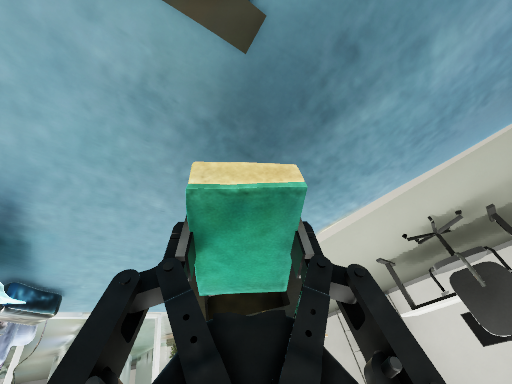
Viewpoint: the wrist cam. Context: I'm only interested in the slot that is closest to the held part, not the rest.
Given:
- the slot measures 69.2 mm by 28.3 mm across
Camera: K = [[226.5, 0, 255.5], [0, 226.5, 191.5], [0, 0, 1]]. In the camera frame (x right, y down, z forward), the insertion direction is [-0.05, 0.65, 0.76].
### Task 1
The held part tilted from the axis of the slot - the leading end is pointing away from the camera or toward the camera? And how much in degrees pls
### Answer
toward, 15 degrees

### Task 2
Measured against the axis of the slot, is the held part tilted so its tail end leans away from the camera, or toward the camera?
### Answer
away

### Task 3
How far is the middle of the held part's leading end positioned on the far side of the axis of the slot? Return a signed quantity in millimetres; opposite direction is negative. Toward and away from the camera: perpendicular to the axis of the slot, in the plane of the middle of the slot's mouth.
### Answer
9

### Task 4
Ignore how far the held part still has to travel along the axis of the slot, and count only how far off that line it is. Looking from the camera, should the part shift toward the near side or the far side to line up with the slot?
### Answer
Near side

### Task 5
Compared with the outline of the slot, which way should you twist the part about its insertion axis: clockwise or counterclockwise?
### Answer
Twist it counterclockwise.

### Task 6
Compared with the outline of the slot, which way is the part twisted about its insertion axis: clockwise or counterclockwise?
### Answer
It's twisted clockwise.
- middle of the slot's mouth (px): (246, 296)
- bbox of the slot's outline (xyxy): [203, 271, 290, 324]
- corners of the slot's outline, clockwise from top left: (203, 287), (280, 271), (290, 304), (206, 324)
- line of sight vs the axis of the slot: 16 degrees
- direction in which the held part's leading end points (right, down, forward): [-0.05, 0.82, 0.57]
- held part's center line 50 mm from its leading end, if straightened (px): (243, 252)
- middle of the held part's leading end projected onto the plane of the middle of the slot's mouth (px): (242, 285)
